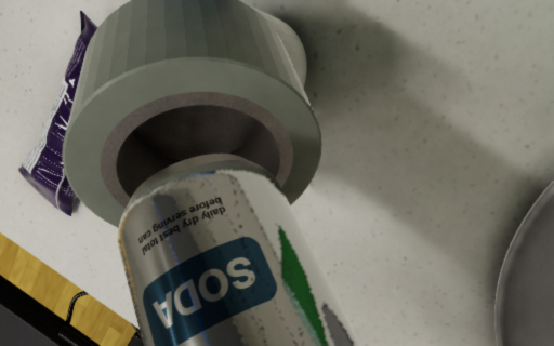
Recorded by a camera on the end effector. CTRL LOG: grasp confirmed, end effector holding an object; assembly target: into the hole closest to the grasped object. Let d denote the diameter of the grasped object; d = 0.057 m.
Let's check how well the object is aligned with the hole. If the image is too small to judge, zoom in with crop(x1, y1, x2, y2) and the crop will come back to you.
crop(0, 6, 340, 346)
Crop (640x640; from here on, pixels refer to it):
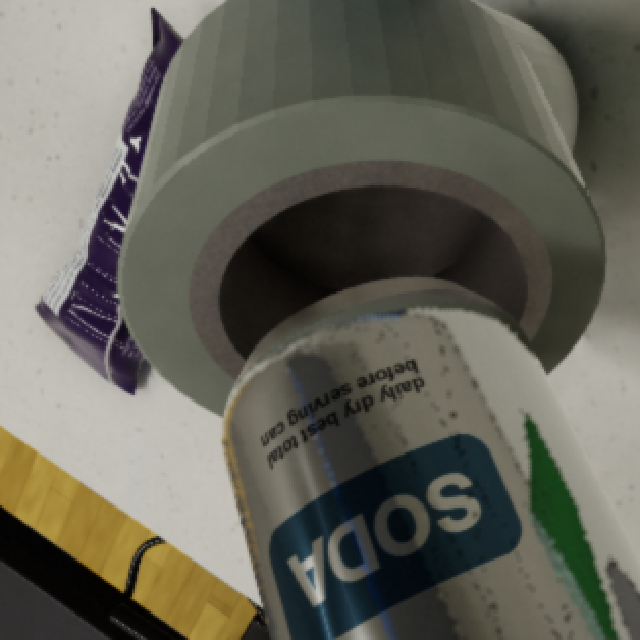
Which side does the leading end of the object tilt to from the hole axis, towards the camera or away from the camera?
towards
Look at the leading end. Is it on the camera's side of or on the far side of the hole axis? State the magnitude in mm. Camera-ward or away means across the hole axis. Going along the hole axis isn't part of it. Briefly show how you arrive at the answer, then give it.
Leading end at (366, 350), hole at (381, 309)
Gap along the axis ≈ 10.0 mm
Pushed straight in, it lands at (363, 313)
Its miss has a component of 2.5 px away from the camera
Scale that way ≈ 3.52 px/mm
Offset = 2.5 / 3.52 = 0.7 mm
Answer: 0.7 mm to the far side
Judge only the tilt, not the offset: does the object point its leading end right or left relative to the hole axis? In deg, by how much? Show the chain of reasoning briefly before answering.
Leading end at (366, 350)
50 mm back along its center line: (464, 608)
If it were straight, that would be at (387, 610)
The difference has a component of 78.5 px right
At about 6.7 px/mm, that's 78.5 / 6.7 = 11.7 mm
Its tail end leans asin(11.7 / 50) = 14° that way, so its leading end points left
Answer: 14° left
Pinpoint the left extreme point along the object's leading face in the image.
(239, 390)
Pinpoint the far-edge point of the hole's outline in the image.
(388, 401)
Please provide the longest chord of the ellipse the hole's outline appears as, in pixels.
309
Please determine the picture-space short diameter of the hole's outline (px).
215
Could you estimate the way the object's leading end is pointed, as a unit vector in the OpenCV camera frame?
[-0.41, -0.80, 0.44]
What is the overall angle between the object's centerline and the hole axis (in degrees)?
18
